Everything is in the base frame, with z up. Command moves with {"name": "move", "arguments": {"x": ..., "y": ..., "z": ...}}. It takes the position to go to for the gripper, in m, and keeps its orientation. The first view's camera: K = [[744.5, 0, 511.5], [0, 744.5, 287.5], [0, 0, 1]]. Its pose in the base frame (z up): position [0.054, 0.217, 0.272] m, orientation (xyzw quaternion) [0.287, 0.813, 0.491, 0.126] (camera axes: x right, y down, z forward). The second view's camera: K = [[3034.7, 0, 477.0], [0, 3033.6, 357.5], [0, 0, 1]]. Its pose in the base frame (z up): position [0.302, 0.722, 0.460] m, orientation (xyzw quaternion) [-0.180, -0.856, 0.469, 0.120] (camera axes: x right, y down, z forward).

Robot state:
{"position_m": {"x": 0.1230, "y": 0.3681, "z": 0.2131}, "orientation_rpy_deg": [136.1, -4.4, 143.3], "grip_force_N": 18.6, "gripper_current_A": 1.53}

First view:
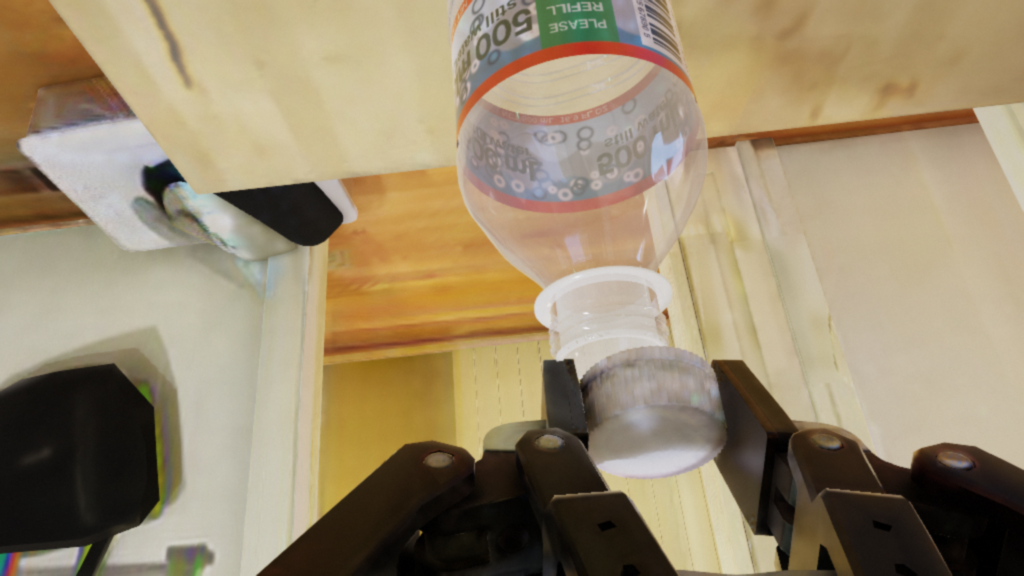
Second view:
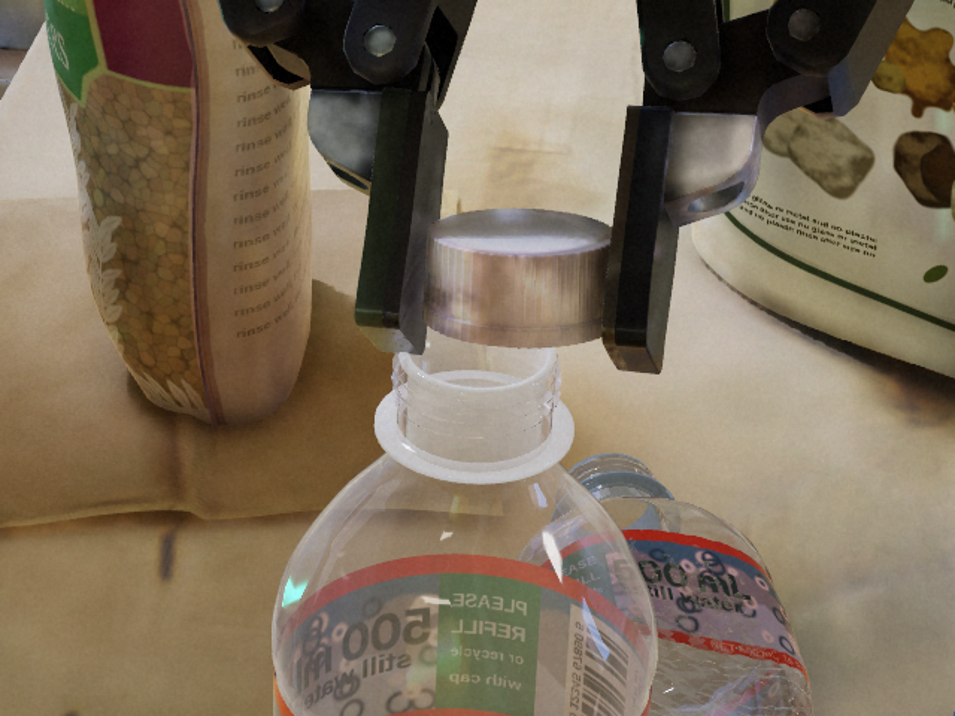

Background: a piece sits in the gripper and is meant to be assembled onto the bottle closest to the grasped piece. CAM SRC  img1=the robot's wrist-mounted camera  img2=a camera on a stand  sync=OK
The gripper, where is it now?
{"x": 0.1230, "y": 0.3681, "z": 0.2131}
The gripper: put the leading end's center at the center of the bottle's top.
{"name": "move", "arguments": {"x": 0.1278, "y": 0.3635, "z": 0.2061}}
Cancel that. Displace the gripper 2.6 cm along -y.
{"name": "move", "arguments": {"x": 0.1230, "y": 0.3421, "z": 0.2131}}
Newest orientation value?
[136.1, -4.4, 143.3]
